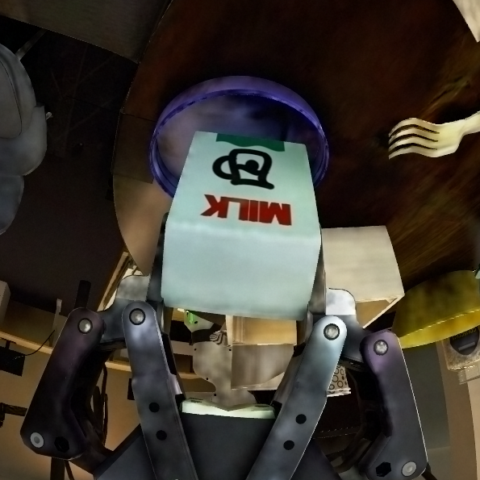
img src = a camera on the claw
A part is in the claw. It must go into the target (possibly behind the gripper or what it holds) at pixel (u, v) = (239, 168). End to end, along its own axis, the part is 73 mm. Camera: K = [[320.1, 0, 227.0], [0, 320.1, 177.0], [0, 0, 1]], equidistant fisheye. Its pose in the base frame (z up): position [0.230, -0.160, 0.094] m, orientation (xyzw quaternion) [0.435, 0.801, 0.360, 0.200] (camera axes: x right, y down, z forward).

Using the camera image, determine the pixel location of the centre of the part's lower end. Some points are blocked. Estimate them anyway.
(245, 177)

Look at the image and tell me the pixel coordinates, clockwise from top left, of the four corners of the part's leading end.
(195, 129), (308, 143), (285, 216), (194, 206)

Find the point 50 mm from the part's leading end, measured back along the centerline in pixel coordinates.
(240, 262)

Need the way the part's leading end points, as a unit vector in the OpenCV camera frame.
[0.08, -0.65, 0.75]

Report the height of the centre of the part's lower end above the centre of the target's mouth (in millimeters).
8.7 mm

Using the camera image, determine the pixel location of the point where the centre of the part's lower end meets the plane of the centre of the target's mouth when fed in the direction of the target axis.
(245, 165)

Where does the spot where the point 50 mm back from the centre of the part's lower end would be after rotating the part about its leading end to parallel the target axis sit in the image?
(249, 270)

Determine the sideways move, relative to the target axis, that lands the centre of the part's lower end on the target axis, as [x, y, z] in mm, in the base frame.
[3.6, -1.1, 0.0]

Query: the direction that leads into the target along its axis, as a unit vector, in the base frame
[0.00, 0.00, -1.00]

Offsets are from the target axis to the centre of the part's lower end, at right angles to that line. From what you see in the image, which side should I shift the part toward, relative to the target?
The left

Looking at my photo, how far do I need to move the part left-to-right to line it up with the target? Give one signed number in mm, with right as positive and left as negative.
-3.0 mm

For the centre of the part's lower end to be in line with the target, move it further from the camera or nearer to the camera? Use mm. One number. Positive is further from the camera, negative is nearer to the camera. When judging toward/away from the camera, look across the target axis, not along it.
+2.2

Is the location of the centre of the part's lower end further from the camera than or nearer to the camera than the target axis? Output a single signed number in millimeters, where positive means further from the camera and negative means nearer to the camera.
-2.2

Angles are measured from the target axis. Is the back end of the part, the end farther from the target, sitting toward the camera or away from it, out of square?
Toward the camera

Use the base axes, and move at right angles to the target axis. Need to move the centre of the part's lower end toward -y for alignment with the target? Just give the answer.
yes
